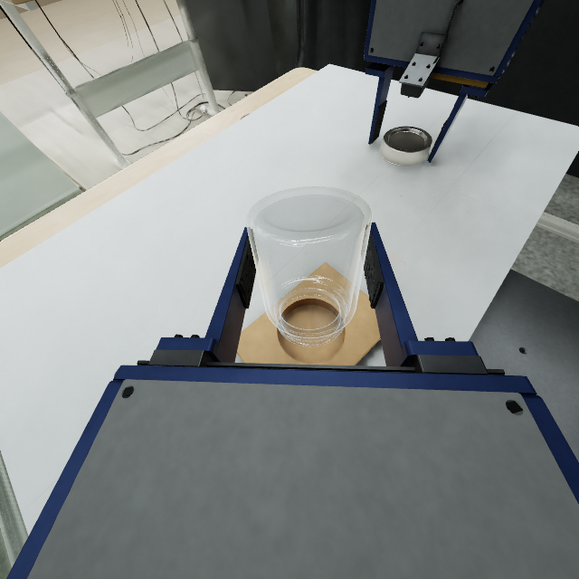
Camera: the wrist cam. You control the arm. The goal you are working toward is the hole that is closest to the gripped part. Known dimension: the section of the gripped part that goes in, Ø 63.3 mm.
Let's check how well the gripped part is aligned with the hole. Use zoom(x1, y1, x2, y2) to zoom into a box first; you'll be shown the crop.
zoom(200, 190, 420, 410)
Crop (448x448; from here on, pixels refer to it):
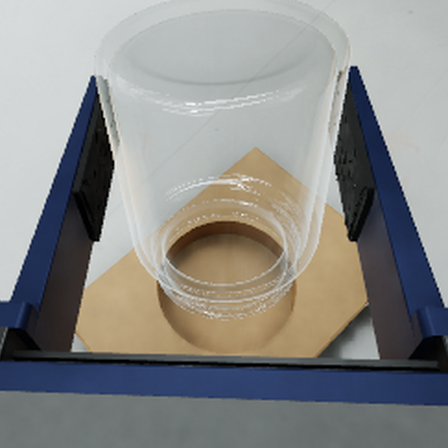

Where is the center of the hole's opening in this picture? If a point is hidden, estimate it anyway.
(225, 282)

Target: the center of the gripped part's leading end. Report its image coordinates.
(224, 261)

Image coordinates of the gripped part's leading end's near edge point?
(225, 321)

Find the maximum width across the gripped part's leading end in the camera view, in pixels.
139 px

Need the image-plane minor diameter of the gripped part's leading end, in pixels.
108 px

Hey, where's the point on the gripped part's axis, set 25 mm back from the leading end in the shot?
(223, 221)

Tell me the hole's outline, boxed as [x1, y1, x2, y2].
[157, 220, 296, 353]

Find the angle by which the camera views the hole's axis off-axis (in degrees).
19°

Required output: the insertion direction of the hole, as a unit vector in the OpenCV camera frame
[0.08, 0.48, 0.87]

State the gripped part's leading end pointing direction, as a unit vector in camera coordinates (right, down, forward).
[0.07, 0.73, 0.68]

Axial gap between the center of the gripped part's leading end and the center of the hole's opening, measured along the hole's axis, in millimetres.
Unclear from this far: probably 4 to 28 mm. A closer look would settle it.

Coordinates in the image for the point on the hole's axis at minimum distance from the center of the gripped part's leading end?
(225, 267)

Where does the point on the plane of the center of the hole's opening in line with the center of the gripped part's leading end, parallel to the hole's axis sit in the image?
(225, 276)

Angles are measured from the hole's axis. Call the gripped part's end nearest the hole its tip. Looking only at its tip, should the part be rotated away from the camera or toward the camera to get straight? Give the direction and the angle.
Away from the camera, 18°

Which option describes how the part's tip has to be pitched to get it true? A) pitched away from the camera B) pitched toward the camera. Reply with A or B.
A

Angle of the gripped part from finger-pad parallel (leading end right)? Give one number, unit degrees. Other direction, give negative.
0

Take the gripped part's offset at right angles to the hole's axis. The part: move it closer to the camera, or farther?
Closer

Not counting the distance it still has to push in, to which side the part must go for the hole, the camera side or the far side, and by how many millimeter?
To the camera side, 3.0 mm.
